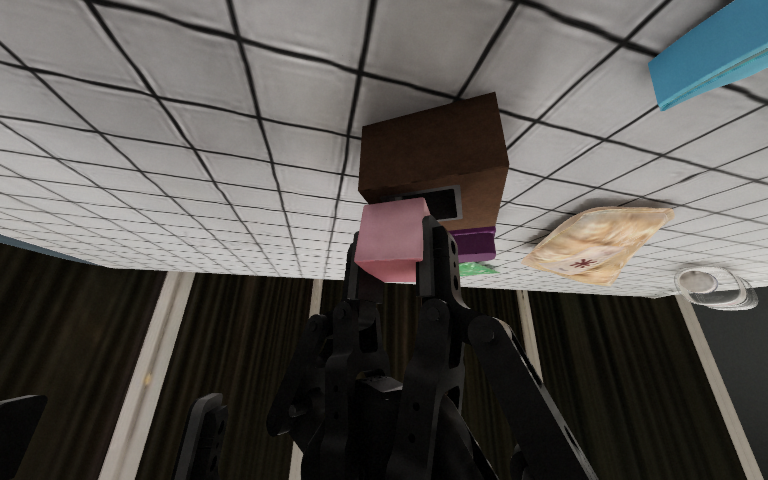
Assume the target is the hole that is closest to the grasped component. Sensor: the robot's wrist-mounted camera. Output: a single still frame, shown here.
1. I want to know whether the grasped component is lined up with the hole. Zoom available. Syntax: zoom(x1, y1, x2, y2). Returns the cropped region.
zoom(290, 120, 510, 340)
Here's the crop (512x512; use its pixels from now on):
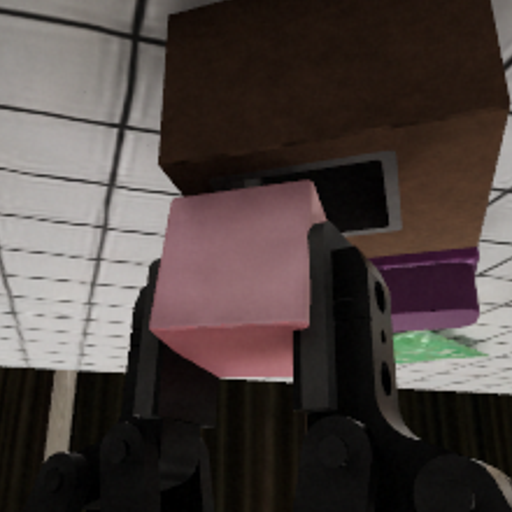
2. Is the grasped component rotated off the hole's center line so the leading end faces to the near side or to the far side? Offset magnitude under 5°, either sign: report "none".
Far side
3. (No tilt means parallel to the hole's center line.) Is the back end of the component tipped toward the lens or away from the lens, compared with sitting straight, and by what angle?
Toward the lens, 7°
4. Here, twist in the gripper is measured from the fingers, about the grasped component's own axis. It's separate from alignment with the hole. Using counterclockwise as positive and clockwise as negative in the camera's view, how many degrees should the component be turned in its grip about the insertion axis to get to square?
+11°
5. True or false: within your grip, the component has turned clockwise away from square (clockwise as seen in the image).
True
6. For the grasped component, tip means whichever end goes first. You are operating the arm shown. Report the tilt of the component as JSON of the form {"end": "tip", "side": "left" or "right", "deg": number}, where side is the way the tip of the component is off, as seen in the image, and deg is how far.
{"end": "tip", "side": "right", "deg": 4}
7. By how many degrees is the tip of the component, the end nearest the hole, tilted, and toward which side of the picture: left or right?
4° to the right
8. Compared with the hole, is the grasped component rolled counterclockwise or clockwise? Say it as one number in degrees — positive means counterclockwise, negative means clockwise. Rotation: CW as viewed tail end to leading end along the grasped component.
3
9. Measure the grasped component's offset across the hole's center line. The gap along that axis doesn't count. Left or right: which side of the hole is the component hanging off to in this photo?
left
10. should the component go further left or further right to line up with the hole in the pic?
further right
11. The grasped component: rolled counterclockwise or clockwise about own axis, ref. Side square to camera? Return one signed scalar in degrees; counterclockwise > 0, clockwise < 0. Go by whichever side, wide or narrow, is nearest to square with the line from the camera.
20
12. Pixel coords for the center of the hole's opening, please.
(312,206)
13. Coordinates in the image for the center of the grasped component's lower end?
(259,226)
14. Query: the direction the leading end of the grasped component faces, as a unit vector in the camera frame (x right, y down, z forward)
[0.11, -0.89, 0.45]
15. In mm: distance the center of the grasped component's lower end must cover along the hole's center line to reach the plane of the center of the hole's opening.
4.3 mm
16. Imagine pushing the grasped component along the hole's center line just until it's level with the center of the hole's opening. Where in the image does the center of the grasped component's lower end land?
(259,210)
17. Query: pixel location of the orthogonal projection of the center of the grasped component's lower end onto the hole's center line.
(313,222)
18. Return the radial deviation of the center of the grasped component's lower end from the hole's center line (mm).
12.8 mm
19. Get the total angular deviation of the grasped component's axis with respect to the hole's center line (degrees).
8°
